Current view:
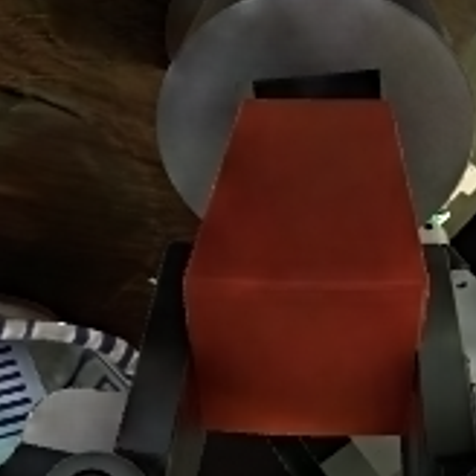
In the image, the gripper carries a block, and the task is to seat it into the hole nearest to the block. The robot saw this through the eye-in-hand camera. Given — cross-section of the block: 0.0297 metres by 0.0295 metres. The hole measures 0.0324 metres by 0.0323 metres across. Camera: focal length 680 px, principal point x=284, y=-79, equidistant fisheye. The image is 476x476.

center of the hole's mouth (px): x=315, y=140
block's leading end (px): x=315, y=164
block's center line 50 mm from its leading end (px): x=306, y=324
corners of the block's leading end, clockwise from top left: x=241, y=95, x=391, y=97, x=384, y=224, x=244, y=221
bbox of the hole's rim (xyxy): [233, 68, 392, 203]
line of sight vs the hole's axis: 30.5°
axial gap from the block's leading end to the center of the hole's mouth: 13.2 mm
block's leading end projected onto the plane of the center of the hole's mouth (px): x=316, y=132
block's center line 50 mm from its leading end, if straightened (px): x=308, y=344

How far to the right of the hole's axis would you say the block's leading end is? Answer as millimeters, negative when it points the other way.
0.1

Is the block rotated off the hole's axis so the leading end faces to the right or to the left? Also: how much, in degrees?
right, 0.4°

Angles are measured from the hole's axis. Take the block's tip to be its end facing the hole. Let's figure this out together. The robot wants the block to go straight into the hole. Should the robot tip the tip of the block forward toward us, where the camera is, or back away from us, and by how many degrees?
Forward toward us, 4.8 degrees.

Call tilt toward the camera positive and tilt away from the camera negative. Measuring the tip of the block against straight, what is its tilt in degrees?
-4.8°

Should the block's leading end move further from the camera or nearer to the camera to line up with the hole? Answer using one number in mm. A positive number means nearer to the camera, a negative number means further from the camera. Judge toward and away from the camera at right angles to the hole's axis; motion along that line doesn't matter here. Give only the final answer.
-2.1

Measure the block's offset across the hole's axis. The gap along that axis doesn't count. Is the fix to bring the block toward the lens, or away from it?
Away from the lens, 2.1 mm.

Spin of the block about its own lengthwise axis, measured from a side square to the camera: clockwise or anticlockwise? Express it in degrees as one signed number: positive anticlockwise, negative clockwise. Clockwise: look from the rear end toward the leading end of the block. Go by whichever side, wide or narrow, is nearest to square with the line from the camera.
1.8

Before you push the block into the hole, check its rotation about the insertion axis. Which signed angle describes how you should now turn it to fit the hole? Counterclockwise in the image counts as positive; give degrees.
+6.4°

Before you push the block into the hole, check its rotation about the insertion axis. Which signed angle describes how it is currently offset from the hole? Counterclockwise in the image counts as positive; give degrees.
-6.4°
